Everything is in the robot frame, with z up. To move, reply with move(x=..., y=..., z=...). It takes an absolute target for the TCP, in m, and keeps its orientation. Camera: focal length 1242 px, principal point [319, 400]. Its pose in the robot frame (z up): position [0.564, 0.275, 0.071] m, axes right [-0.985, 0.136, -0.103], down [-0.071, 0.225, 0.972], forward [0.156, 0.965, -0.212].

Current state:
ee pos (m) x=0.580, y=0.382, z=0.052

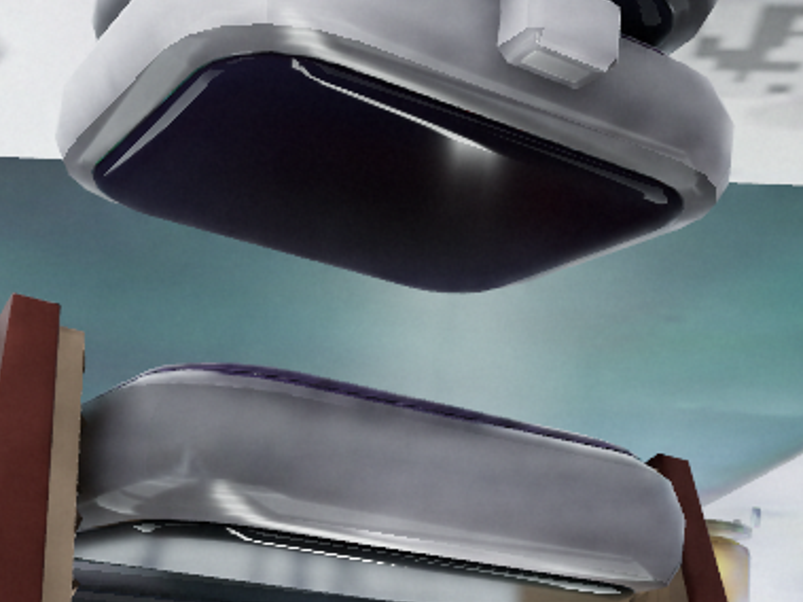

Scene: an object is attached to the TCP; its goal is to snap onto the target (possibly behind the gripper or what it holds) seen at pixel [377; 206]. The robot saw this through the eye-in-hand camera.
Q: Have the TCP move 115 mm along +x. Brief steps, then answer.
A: Now at x=0.580, y=0.382, z=0.052
Move by x=0.115, y=0.000, z=0.000
x: 0.580 + 0.115 = 0.695
y: 0.382 + 0.000 = 0.382
z: 0.052 + 0.000 = 0.052
Answer: move(x=0.695, y=0.382, z=0.052)
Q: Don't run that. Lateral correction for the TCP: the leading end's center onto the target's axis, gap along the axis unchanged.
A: move(x=0.578, y=0.376, z=0.052)
